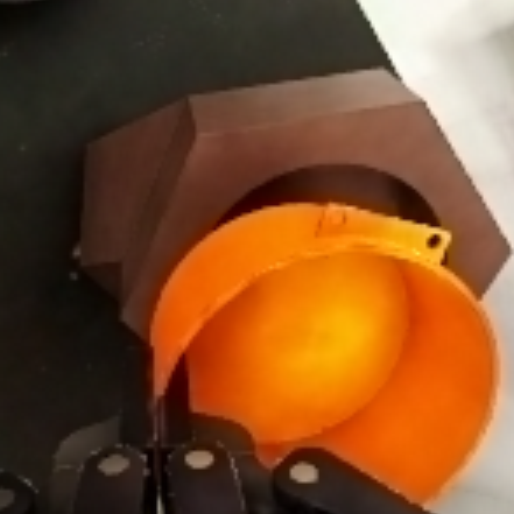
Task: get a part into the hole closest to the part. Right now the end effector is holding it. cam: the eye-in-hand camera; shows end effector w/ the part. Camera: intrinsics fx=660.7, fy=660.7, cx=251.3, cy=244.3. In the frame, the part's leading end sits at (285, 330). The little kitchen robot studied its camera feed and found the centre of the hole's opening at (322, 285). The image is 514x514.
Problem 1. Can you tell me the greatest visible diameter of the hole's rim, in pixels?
261 px

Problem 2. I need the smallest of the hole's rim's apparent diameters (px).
213 px

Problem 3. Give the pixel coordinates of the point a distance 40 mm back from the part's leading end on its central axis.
(329, 409)

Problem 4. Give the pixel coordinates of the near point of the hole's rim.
(281, 174)

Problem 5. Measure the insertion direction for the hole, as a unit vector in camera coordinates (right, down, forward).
[-0.15, -0.48, 0.86]

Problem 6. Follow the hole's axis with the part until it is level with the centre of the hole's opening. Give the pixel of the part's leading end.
(269, 281)

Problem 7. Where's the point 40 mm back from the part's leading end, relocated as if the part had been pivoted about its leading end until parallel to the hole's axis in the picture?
(318, 429)

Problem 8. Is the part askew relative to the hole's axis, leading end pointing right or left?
Left

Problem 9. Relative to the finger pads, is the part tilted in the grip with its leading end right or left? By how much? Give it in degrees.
Left, 4°

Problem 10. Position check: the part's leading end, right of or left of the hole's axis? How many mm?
Left, 15.7 mm

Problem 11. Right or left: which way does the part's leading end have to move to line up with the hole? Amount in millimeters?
Right, 15.7 mm

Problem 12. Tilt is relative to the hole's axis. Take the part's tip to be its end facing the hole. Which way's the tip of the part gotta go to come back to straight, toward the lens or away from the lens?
Toward

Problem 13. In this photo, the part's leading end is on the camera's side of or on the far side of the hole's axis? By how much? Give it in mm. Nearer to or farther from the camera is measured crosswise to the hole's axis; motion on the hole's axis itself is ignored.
Camera's side, 8.9 mm

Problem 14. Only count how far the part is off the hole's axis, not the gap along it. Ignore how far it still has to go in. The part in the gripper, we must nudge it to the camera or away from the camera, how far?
Away from the camera, 8.9 mm.
